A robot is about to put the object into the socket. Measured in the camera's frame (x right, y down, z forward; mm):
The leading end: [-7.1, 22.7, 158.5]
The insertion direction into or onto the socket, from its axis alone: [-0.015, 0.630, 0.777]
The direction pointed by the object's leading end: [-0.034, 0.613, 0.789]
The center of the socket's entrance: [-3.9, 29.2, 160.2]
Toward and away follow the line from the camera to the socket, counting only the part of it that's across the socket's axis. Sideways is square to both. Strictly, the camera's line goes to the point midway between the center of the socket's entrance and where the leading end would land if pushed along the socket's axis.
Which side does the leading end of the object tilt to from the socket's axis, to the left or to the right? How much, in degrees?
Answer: Left, 1.0°

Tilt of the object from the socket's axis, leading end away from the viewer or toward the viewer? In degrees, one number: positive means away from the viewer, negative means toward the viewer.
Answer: 1.2

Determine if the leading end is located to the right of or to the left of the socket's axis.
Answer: Left

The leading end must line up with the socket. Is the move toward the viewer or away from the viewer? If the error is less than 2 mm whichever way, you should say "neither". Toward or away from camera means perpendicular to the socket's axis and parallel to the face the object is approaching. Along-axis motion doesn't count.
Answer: Toward
